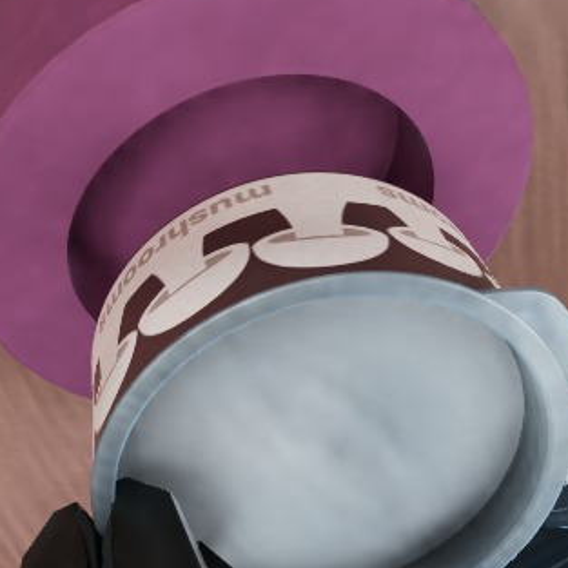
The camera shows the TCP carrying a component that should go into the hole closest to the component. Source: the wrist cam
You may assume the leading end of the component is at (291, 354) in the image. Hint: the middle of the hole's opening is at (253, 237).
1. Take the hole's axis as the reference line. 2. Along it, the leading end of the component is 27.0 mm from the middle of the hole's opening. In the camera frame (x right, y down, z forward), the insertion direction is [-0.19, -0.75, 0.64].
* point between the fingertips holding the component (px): (141, 536)
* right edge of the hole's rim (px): (434, 169)
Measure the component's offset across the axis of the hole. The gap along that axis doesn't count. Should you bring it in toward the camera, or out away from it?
In toward the camera
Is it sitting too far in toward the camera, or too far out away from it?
Too far out away from it
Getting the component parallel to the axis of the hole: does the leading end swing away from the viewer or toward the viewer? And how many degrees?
toward, 16°
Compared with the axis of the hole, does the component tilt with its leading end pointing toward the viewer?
no
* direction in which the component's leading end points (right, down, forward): [-0.08, -0.56, 0.83]
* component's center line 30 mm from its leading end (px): (333, 476)
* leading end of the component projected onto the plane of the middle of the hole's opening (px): (250, 244)
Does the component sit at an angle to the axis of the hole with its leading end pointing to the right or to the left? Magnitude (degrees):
right, 1°
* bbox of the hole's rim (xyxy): [67, 74, 433, 360]
